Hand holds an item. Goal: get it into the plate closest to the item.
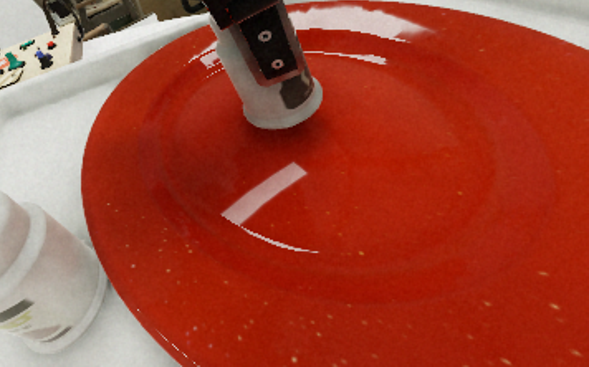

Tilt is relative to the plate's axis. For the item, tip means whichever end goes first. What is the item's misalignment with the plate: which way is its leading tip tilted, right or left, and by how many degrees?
Right, 16 degrees
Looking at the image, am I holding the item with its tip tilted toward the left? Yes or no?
No
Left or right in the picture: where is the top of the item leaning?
Left
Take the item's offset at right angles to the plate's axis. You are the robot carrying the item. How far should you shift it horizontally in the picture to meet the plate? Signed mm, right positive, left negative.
+4 mm
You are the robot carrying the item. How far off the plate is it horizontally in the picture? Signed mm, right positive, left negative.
-4 mm
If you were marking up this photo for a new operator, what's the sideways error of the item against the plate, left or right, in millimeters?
Left, 4 mm
